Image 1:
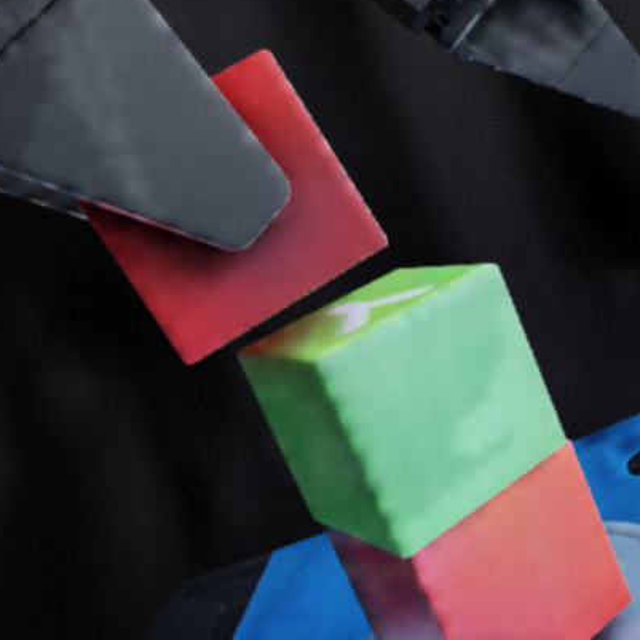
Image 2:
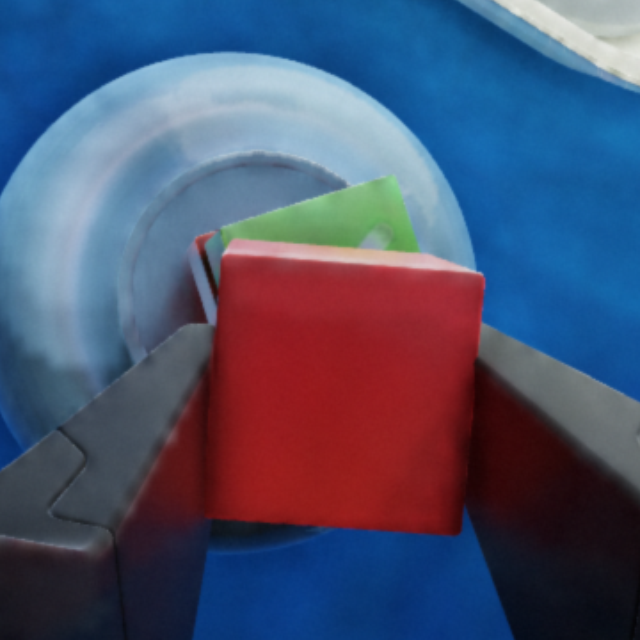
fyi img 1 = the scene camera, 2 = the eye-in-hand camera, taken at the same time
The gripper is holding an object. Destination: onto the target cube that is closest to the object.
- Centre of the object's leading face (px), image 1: [293, 299]
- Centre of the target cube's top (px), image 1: [363, 307]
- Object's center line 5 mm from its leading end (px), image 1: [274, 269]
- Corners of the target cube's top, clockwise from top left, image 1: [233, 352], [397, 267], [499, 261], [317, 361]
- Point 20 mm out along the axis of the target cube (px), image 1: [307, 177]
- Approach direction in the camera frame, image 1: [0.34, 0.91, 0.23]
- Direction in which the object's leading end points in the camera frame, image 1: [0.51, 0.85, 0.13]
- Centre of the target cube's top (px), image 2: [340, 292]
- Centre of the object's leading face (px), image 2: [323, 347]
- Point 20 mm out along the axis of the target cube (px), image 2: [377, 288]
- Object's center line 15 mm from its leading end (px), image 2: [332, 369]
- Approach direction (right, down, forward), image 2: [-0.16, 0.09, 0.98]
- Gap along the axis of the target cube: 4.5 mm
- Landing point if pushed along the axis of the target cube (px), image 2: [316, 346]
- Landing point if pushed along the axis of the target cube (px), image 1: [306, 327]

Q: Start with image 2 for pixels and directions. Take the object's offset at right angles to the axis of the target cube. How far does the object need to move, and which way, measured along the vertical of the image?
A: 8.2 mm toward the top

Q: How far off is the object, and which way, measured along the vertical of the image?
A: 8.2 mm toward the bottom

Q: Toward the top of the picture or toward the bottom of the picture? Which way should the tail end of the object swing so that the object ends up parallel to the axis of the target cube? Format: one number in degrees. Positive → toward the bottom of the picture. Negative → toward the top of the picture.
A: -8

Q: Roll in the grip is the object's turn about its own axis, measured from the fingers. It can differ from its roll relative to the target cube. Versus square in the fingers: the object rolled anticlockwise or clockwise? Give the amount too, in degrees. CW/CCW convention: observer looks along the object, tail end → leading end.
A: 6° clockwise

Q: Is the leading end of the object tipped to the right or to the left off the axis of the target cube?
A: Right

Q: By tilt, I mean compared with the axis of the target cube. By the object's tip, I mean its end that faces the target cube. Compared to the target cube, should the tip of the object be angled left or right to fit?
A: Left.

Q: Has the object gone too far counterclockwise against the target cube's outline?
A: No

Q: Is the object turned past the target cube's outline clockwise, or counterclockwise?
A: clockwise

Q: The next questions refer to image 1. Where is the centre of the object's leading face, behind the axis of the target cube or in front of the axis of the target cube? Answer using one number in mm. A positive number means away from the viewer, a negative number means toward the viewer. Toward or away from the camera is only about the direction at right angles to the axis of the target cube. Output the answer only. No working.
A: 3.1

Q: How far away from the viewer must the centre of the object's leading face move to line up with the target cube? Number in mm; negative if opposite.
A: -3.1
